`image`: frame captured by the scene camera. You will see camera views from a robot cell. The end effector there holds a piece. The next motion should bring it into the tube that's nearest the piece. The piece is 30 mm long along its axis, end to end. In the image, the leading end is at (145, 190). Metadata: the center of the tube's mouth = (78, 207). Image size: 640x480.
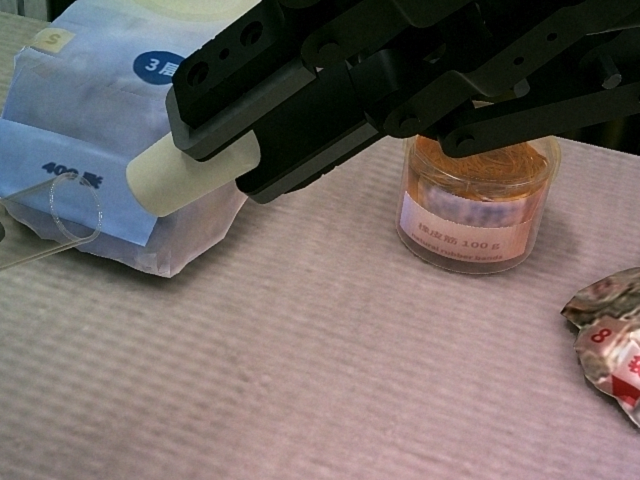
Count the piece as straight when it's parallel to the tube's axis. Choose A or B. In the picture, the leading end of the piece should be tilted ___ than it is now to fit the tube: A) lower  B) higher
B
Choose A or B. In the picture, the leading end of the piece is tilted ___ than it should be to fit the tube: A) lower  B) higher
A
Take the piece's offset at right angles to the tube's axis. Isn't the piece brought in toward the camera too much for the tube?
Yes
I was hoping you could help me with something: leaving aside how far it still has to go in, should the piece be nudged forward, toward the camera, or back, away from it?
back
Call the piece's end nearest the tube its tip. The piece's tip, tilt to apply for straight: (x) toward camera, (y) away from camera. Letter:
y
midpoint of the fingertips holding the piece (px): (234, 135)
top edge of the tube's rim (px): (66, 177)
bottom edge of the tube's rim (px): (89, 236)
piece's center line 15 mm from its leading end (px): (191, 161)
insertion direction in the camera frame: [-0.83, 0.25, 0.50]
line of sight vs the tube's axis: 49 degrees
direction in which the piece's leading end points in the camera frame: [-0.81, 0.46, 0.37]
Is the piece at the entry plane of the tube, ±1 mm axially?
no
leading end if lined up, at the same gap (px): (173, 172)
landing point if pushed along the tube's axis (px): (48, 225)
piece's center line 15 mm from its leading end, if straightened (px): (191, 173)
